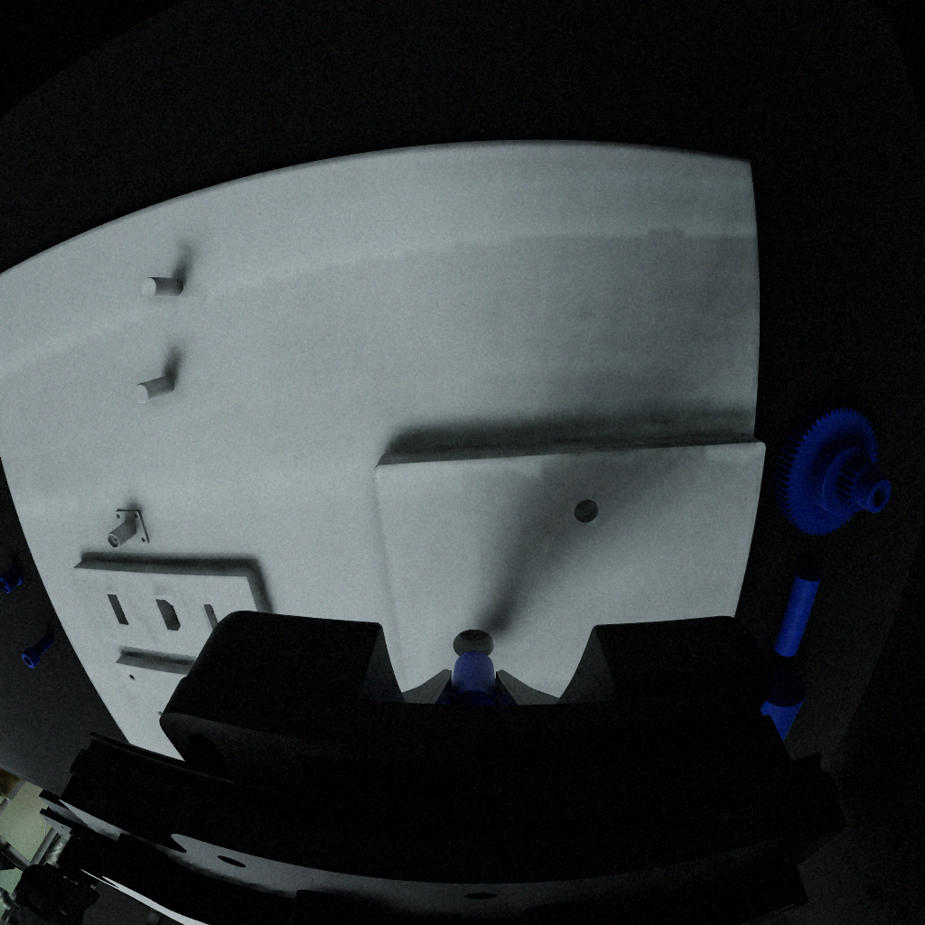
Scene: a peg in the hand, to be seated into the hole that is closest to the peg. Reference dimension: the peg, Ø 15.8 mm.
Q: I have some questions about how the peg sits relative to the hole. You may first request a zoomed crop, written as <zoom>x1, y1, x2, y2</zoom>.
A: <zoom>350, 550, 590, 790</zoom>
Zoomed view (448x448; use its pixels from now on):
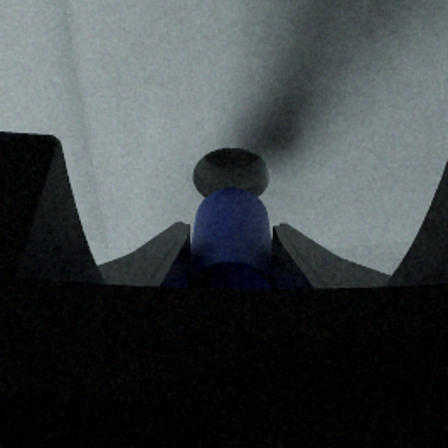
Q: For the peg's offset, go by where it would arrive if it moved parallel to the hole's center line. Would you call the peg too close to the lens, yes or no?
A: No
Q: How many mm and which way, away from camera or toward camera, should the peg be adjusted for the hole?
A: 2.3 mm toward the camera.
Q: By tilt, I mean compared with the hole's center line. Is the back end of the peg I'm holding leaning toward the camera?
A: Yes.
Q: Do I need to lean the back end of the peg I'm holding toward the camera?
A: No.
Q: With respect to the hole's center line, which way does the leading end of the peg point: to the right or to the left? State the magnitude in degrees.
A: 0 degrees
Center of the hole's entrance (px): (231, 177)
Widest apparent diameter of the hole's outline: 76 px
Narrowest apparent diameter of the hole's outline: 56 px
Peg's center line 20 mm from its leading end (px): (231, 250)
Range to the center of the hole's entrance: 20.4 cm
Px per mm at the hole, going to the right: 4.5
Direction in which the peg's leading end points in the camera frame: [0.03, 0.14, 0.99]
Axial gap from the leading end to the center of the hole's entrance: 12.3 mm
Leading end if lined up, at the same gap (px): (231, 213)
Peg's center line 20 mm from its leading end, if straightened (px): (232, 288)
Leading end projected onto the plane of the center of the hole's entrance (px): (231, 185)
